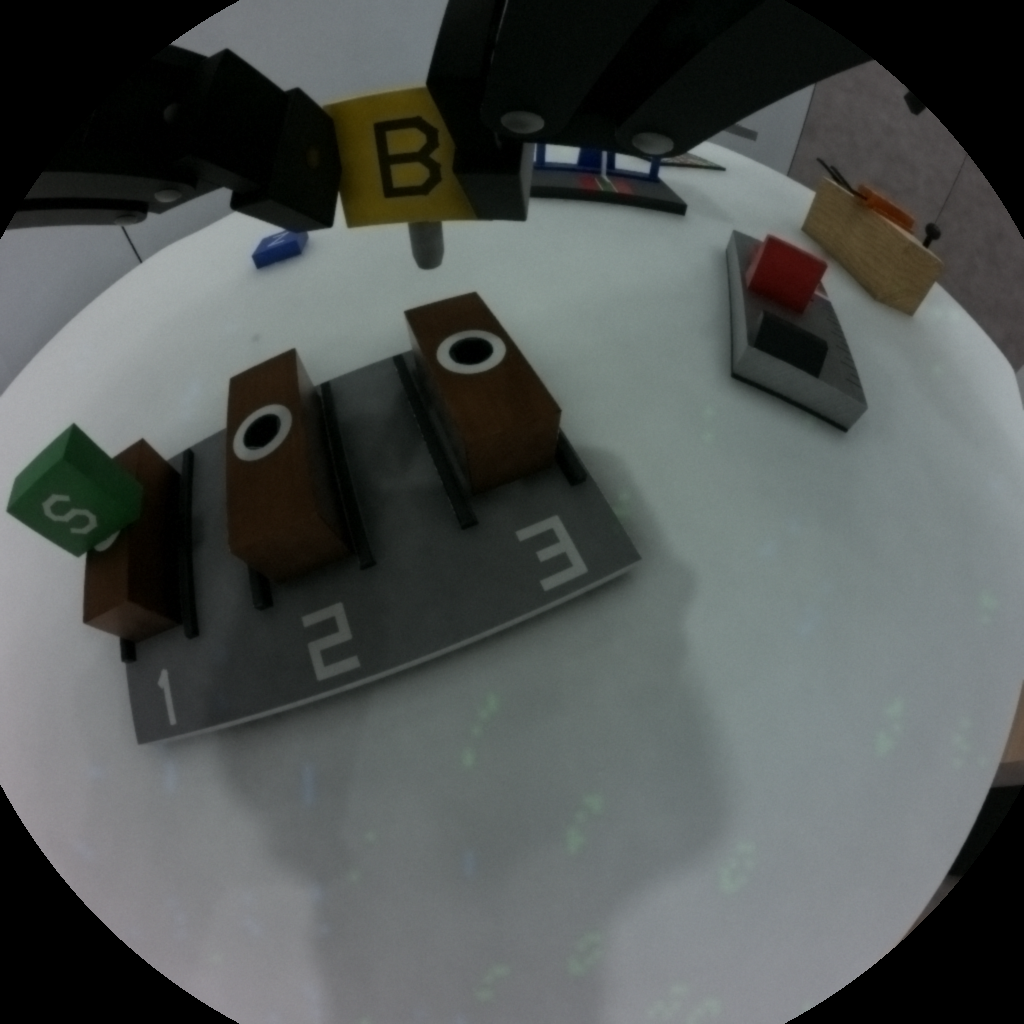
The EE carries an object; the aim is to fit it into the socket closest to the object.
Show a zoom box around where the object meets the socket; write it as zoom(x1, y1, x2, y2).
zoom(250, 0, 630, 380)
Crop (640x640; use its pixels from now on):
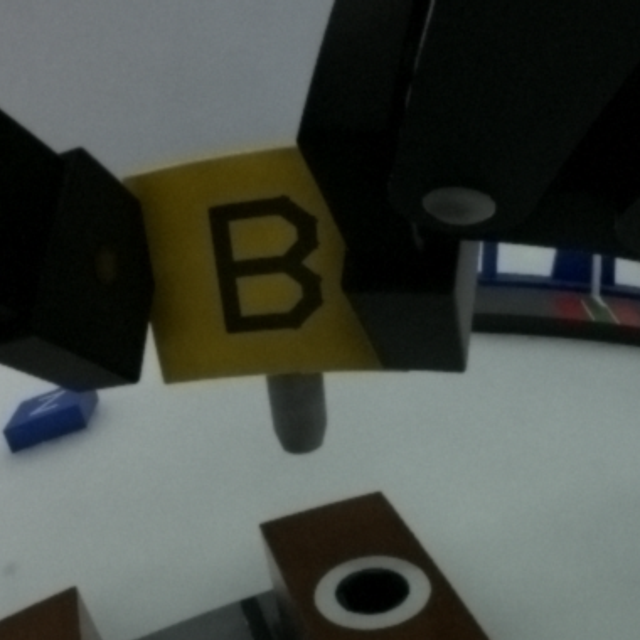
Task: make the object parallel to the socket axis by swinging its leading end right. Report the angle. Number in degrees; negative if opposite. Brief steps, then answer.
Leading end at [303, 446]
30 mm back along its center line: [275, 193]
If it were straight, that would be at [271, 194]
The difference has a component of 4.1 px right
At about 11.03 px/mm, that's 4.1 / 11.03 = 0.4 mm
Its top leans asin(0.4 / 30) = 1° that way, so its leading end points left
=> 1
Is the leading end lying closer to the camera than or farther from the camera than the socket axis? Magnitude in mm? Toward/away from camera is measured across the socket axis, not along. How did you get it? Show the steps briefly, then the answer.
Leading end at [303, 446], socket at [372, 590]
Gap along the axis ≈ 16.5 mm
Pushed straight in, it lands at [319, 557]
Its miss has a component of 40.2 px farther from the camera
Scale that way ≈ 4.79 px/mm
Offset = 40.2 / 4.79 = 8.4 mm
=> farther, 8.4 mm
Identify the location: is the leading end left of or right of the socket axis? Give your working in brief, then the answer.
Leading end at [303, 446], socket at [372, 590]
Gap along the axis ≈ 16.5 mm
Pushed straight in, it lands at [319, 557]
Its miss has a component of 48.1 px left
Scale that way ≈ 8.06 px/mm
Offset = 48.1 / 8.06 = 6.0 mm
=> left
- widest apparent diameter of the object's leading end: 46 px
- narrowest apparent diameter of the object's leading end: 19 px
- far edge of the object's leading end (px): [302, 437]
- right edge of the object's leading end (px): [326, 443]
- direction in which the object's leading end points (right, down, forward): [-0.01, 0.47, 0.88]
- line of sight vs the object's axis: 64°
